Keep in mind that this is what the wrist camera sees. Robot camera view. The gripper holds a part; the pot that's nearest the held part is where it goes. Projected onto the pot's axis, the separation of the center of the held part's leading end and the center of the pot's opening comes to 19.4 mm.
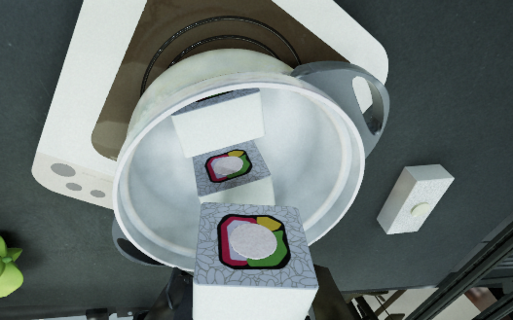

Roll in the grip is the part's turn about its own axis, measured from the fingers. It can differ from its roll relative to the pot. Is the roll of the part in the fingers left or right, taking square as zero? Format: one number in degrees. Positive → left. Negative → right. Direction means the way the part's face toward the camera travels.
-16
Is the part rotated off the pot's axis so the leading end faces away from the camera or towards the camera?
Away
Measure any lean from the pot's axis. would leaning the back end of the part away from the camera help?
yes
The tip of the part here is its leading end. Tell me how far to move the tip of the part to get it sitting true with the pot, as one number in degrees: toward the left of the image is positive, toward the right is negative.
8°
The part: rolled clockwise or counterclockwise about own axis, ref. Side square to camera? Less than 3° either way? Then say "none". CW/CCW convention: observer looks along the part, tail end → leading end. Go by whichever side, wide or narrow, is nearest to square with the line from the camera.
Clockwise
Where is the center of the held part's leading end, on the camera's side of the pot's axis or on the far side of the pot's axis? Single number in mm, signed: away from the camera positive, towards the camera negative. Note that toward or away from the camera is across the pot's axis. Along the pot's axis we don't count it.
-8
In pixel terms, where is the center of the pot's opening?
[244, 202]
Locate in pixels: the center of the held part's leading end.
[246, 223]
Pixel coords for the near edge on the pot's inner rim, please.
[212, 93]
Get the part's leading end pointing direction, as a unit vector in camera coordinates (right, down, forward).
[-0.01, -0.63, 0.77]
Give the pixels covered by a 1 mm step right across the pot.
2.2
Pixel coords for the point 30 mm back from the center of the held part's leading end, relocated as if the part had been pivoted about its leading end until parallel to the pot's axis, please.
[266, 290]
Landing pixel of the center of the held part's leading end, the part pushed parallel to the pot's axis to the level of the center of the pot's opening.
[237, 191]
